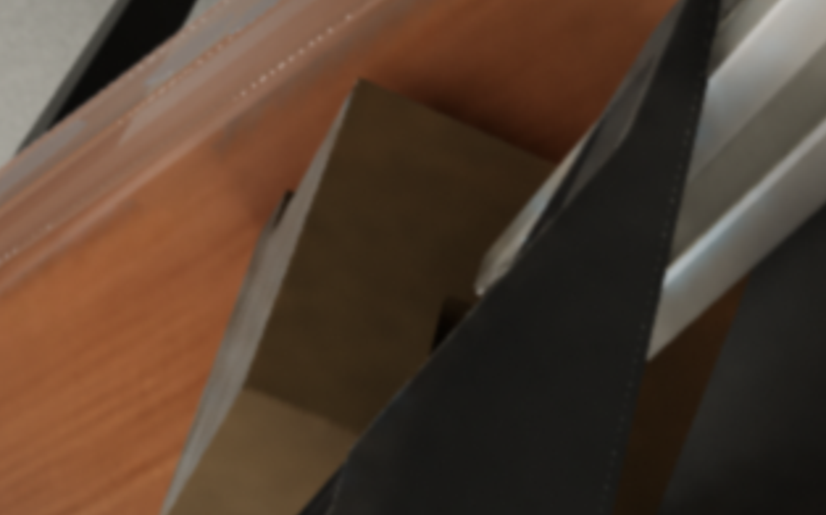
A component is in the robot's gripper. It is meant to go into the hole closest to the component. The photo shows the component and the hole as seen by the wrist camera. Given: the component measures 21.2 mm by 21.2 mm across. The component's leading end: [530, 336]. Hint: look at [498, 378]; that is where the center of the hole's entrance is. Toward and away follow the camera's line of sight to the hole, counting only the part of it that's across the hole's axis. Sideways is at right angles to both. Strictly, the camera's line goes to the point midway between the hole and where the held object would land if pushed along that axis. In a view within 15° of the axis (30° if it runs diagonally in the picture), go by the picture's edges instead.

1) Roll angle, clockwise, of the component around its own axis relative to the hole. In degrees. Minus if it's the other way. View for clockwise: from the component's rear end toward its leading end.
2
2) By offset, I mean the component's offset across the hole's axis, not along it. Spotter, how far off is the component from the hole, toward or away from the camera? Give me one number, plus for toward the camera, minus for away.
-3 mm
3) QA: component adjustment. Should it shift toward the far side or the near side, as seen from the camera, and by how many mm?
Near side, 3 mm
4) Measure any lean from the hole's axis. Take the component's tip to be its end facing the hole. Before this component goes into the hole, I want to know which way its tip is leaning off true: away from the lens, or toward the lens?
Away from the lens
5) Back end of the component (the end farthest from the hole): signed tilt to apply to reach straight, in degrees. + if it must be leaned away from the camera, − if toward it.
6°
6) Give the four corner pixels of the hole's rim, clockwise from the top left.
[445, 293], [573, 347], [553, 468], [414, 412]
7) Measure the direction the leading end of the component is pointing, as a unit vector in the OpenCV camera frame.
[-0.43, 0.58, 0.69]
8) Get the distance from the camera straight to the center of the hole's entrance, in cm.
22.1 cm
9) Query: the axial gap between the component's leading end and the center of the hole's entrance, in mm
8 mm
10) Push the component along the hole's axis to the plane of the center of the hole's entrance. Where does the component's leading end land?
[507, 365]
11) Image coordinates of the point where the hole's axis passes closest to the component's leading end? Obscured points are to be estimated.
[521, 349]
